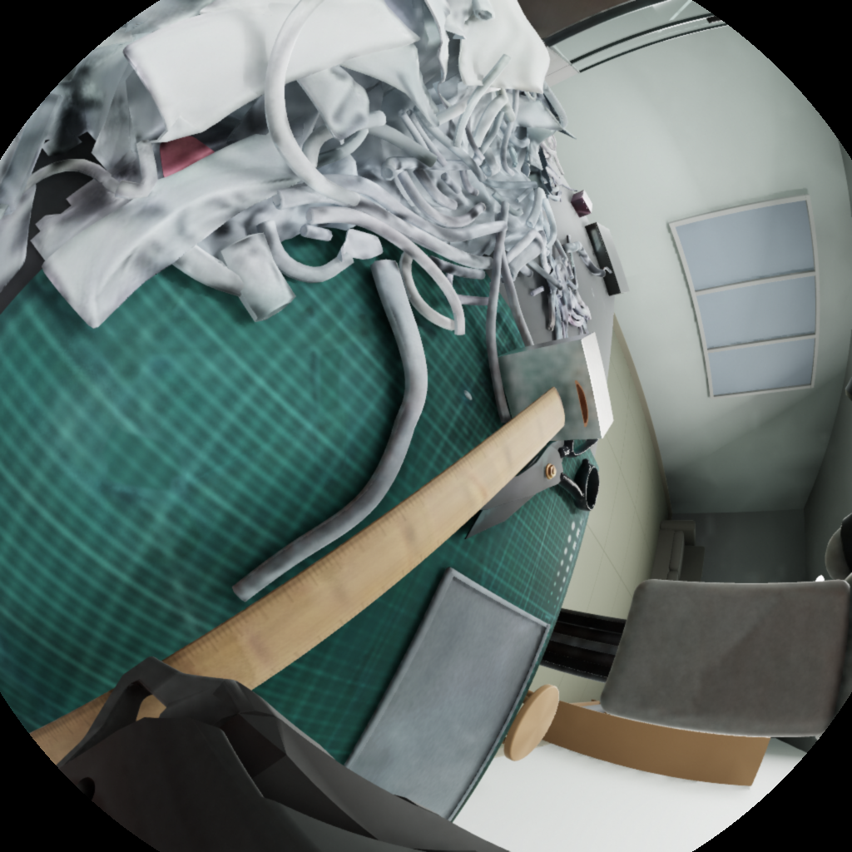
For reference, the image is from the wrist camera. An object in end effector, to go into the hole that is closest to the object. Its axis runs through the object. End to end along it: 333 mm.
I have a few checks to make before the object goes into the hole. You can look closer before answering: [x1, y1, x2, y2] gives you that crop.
[450, 330, 590, 470]
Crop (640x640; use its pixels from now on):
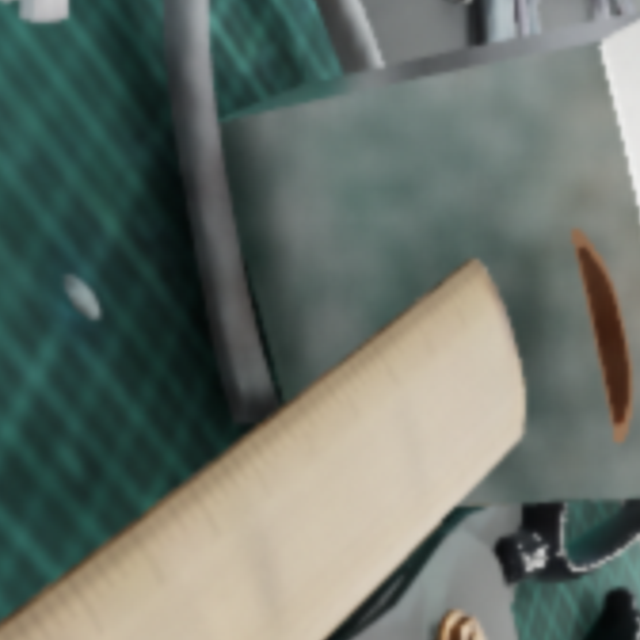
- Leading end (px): [505, 347]
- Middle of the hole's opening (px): [610, 336]
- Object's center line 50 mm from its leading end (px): [330, 509]
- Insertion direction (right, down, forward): [0.66, -0.37, 0.65]
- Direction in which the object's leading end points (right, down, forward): [0.68, -0.41, 0.60]
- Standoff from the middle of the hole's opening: 18.5 mm
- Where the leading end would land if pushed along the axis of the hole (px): [549, 306]
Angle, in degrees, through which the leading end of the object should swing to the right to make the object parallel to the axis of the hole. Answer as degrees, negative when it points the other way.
-2
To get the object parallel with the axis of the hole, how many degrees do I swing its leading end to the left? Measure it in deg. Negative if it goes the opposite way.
2
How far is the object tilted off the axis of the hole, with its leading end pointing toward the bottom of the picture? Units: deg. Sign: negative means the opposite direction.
-3
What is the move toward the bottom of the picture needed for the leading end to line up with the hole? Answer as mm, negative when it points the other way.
1.4
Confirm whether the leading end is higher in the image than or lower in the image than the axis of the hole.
Higher
